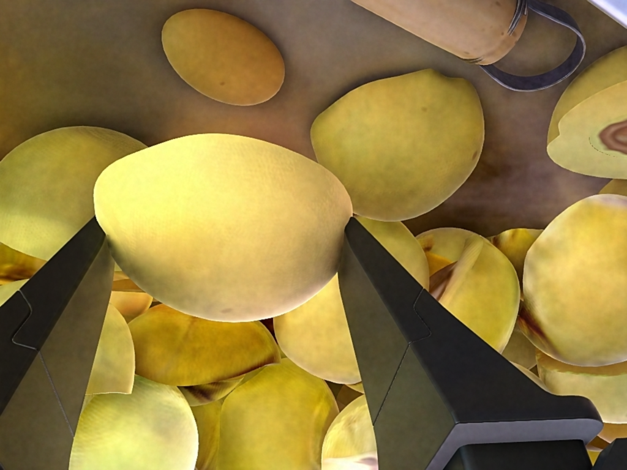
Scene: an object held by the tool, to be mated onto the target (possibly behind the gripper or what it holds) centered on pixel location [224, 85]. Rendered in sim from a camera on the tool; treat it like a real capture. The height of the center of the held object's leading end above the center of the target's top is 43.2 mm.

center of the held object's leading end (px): [229, 211]
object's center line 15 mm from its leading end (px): [231, 261]
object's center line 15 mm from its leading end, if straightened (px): [230, 259]
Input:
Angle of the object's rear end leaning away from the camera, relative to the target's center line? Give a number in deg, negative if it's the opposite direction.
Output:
3
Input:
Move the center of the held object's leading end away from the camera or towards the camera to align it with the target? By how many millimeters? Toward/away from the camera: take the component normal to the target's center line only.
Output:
4.3 mm towards
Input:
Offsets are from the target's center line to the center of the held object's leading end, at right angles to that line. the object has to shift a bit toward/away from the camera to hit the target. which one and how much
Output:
toward, 4.3 mm
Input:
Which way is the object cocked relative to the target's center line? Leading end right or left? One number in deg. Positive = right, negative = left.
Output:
0
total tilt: 3 deg
